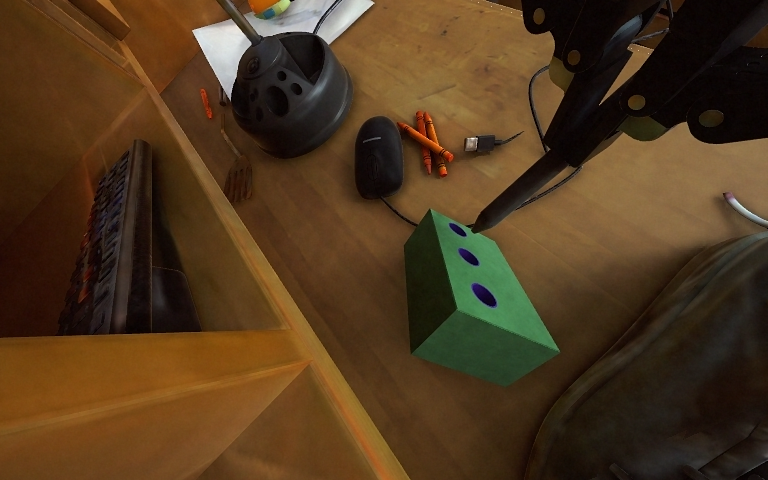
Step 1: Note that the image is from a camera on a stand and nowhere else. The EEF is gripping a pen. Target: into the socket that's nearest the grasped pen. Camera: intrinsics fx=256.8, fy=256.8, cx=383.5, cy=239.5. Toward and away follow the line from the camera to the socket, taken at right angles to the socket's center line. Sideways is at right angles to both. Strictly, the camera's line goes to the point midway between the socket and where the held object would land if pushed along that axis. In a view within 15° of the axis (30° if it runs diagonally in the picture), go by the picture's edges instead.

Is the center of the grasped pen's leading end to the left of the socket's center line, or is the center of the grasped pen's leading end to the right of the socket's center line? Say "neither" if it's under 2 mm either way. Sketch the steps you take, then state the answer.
Leading end at (472, 232), socket at (468, 256)
Gap along the axis ≈ 15.9 mm
Pushed straight in, it lands at (457, 250)
Its miss has a component of 13.1 px to the left
Scale that way ≈ 1.57 px/mm
Offset = 13.1 / 1.57 = 8.3 mm
So: Left
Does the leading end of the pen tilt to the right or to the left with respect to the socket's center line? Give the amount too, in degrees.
8° left
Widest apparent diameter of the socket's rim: 24 px
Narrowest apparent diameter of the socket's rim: 9 px
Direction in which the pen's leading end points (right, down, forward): [-0.57, 0.63, 0.52]
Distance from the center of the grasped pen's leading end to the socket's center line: 9.4 mm
